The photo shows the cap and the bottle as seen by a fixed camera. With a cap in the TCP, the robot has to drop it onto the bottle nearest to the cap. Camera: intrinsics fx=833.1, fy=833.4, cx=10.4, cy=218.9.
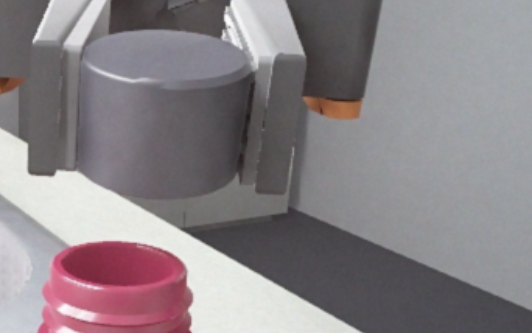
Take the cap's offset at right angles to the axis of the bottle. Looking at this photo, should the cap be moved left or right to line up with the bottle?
It should be moved left.
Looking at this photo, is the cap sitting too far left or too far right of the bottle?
It's sitting too far right.
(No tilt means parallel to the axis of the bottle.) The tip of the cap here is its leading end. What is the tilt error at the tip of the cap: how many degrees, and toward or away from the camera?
10° away from the camera
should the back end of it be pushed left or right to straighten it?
left
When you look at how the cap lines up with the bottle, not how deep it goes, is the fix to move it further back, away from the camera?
No
